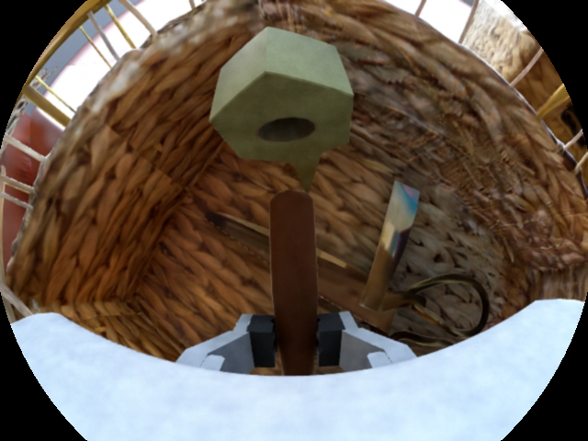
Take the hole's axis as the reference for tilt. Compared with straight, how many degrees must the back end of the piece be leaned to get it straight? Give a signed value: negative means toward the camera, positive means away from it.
-15°
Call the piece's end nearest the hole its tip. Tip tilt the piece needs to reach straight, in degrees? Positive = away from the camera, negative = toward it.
+15°
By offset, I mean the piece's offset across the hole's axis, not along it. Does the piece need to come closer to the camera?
Yes.
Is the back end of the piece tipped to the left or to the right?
left
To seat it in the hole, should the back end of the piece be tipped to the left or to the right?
right
